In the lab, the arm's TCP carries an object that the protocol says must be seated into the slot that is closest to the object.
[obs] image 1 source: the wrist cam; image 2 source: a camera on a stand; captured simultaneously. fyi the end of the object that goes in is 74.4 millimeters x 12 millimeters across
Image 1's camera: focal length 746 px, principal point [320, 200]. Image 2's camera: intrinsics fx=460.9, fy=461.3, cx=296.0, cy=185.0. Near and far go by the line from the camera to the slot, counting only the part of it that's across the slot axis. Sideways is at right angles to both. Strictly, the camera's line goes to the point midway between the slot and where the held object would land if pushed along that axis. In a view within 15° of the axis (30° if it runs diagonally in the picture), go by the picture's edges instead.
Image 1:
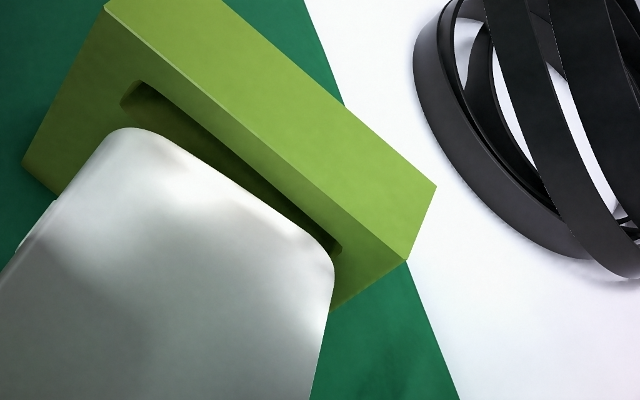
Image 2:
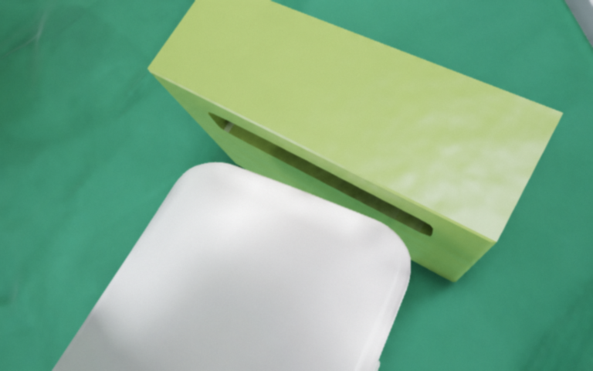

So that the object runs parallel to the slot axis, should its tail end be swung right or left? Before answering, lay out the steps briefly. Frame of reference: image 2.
Leading end at [301, 195]
30 mm back along its center line: [253, 287]
If it were straight, that would be at [247, 284]
The difference has a component of 5.9 px right
At about 3.6 px/mm, that's 5.9 / 3.6 = 1.6 mm
Its tail end leans asin(1.6 / 30) = 3° that way, so its leading end points left
Answer: Left
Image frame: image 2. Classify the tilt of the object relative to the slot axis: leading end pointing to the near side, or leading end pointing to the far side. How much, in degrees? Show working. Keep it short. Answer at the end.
If it were straight, the object would be seen about 81° from end-on
It's seen about 69° from end-on
Its tail end leans 81 - 69 = 12° to the near side, so its leading end points to the far side
Answer: 12° to the far side
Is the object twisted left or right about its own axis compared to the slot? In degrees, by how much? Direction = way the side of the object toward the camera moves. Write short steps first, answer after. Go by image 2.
Across its leading end, its midline runs from [219, 164] to [396, 231]
Matched to the slot, that would run from [218, 162] to [396, 232]
So it's rolled about 2° left
Answer: 2° left
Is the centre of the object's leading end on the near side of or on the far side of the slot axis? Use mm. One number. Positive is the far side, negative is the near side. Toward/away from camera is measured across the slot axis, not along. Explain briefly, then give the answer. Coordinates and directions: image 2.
Image 2: leading end at [301, 195], slot at [312, 170]
Image 1: leading end at [229, 194], slot at [233, 177]
Let g be the gap along the axis, d the offset away from image 2's camera, and s the offset to the right in image 2
s ≈ 1.2 mm
In image 2 it looks 8.0 mm out along the axis: 0.98 g + 0.21 d = 8.0
In image 1 it looks 4.7 mm out along the axis: 0.73 g + 0.64 d + 0.26 s = 4.7
Solving: g = 8.9 mm, d = -3.2 mm
Answer: -3.2
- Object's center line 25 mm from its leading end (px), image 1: [205, 249]
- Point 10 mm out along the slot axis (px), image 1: [217, 197]
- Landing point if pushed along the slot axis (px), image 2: [316, 170]
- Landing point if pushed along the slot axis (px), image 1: [243, 177]
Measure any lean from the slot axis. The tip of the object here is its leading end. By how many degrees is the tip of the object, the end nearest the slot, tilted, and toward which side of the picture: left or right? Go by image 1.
8° to the left
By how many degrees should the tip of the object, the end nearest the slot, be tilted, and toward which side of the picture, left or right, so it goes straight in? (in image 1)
8° to the right
